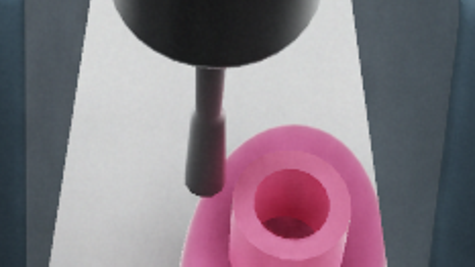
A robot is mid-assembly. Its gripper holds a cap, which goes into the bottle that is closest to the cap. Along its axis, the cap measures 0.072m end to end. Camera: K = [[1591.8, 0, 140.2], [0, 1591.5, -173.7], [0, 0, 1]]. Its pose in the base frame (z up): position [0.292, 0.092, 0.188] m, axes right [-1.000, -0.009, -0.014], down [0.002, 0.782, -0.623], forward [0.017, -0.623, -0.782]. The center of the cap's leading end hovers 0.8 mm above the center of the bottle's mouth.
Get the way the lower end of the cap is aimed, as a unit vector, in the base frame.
[0.01, 0.02, -1.00]
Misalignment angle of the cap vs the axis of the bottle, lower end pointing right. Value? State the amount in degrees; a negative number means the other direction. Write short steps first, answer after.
Lower end at (204, 178)
30 mm back along its center line: (214, 2)
If it were straight, that would be at (211, 9)
The difference has a component of 2.0 px right
At about 12.54 px/mm, that's 2.0 / 12.54 = 0.2 mm
Its tail end leans asin(0.2 / 30) = 0° that way
=> 0
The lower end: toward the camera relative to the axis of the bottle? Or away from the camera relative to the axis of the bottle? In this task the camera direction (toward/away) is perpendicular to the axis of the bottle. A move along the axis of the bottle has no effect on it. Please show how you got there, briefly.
Lower end at (204, 178), bottle at (291, 203)
Gap along the axis ≈ 0.8 mm
Pushed straight in, it lands at (204, 182)
Its miss has a component of 12.0 px away from the camera
Scale that way ≈ 9.77 px/mm
Offset = 12.0 / 9.77 = 1.2 mm
=> away
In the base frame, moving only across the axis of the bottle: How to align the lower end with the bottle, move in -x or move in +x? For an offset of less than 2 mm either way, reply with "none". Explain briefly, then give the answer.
Move right ≈ 8.3 mm, along [-0.99, 0.11, 0.00]
Move away from the camera ≈ -1.2 mm, along [-0.11, -0.99, 0.00]
x: 8.3 × -0.99 + -1.2 × -0.11 = -8.1 mm
=> -x
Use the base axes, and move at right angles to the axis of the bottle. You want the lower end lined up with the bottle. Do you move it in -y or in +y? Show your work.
Move right ≈ 8.3 mm, along [-0.99, 0.11, 0.00]
Move away from the camera ≈ -1.2 mm, along [-0.11, -0.99, 0.00]
y: 8.3 × 0.11 + -1.2 × -0.99 = 2.1 mm
=> +y
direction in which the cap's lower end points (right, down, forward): [0.01, 0.64, 0.77]
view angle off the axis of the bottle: 26 degrees
